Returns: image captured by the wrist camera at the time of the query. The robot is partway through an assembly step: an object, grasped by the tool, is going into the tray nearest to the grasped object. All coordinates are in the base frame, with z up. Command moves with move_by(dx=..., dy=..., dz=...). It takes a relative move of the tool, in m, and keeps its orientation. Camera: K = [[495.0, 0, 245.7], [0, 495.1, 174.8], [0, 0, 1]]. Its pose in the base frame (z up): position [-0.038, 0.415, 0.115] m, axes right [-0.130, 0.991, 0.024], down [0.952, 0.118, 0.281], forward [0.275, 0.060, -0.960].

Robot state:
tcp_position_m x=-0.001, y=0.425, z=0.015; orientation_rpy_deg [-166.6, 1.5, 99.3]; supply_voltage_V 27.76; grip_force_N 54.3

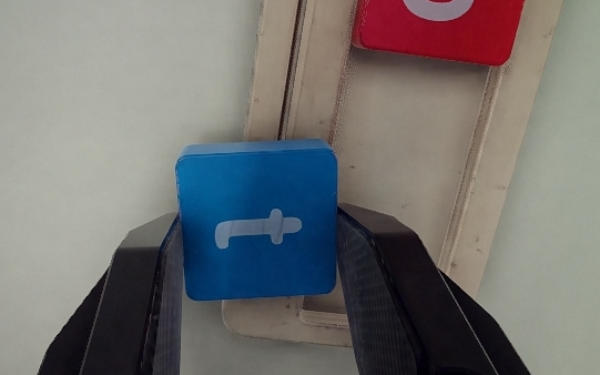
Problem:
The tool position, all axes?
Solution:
x=-0.001, y=0.425, z=0.015
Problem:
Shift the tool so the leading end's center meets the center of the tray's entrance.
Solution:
move_by(dx=-0.005, dy=0.032, dz=-0.005)
